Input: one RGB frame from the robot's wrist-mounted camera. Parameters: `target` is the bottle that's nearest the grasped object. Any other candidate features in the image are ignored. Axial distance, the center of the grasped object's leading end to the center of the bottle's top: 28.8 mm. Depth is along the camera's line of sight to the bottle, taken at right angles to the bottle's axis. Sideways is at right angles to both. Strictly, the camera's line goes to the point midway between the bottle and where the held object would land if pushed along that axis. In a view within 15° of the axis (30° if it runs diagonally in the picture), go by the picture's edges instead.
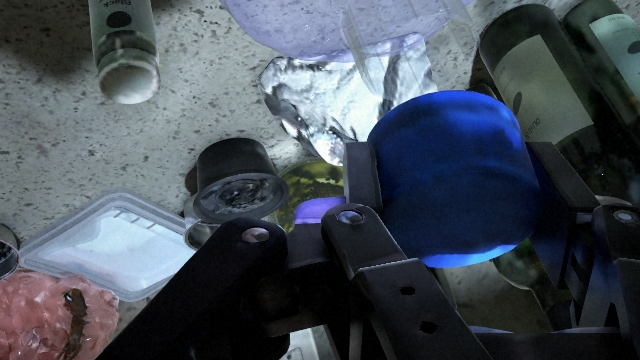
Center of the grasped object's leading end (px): x=440, y=144
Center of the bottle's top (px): x=420, y=60
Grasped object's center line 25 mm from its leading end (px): x=456, y=220
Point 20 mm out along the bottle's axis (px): x=445, y=112
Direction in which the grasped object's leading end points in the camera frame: [-0.04, -0.78, 0.63]
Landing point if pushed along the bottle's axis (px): x=405, y=67
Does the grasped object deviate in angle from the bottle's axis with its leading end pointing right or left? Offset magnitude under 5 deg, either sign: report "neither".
Right
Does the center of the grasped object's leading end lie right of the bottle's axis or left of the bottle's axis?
Left
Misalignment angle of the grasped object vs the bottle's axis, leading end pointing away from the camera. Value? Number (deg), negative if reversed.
11.4
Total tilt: 14.4 deg
